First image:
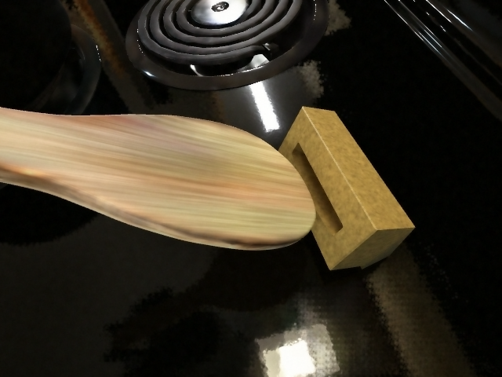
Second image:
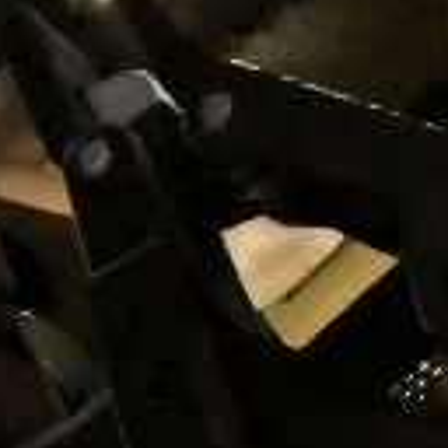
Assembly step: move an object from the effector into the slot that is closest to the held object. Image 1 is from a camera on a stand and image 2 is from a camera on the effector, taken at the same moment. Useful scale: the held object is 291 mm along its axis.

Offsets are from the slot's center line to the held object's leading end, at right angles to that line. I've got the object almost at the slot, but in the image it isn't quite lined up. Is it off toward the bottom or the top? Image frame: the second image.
bottom
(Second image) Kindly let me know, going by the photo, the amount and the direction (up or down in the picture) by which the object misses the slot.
Down, 5 mm
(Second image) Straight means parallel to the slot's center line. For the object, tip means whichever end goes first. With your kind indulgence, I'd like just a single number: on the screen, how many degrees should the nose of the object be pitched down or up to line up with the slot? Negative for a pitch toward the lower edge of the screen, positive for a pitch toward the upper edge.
-8.7°
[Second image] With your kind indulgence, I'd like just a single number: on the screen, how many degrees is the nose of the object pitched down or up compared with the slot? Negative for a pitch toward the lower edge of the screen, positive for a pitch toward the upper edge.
+8.7°
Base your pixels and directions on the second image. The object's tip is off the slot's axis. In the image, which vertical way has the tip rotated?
Up
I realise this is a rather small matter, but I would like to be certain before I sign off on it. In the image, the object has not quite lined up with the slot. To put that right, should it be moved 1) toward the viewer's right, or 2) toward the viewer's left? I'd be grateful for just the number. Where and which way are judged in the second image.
1
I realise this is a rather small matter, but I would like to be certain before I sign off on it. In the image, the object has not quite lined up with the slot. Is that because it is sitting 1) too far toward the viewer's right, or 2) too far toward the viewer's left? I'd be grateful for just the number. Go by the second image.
2
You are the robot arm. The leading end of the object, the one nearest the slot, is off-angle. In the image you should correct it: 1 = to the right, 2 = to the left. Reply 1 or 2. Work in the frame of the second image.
1
